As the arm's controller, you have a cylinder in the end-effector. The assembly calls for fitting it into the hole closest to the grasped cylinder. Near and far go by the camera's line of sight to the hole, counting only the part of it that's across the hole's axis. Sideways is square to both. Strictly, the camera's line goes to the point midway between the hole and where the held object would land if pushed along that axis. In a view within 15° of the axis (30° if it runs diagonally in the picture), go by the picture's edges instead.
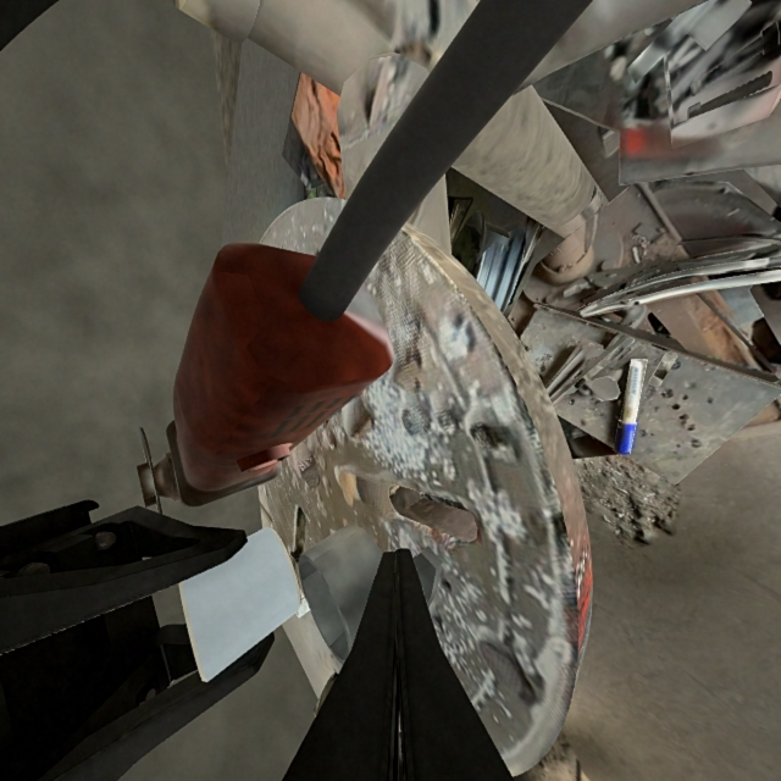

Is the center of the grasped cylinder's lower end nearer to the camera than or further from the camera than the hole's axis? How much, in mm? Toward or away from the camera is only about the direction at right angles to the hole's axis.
further, 11 mm

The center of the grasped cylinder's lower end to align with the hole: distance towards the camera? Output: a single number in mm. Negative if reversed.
11
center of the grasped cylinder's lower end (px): (283, 565)
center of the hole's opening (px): (321, 607)
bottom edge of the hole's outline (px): (344, 660)
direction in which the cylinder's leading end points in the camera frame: [0.73, -0.19, 0.66]
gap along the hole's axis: 5 mm
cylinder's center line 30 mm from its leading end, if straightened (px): (197, 620)
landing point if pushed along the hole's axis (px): (294, 558)
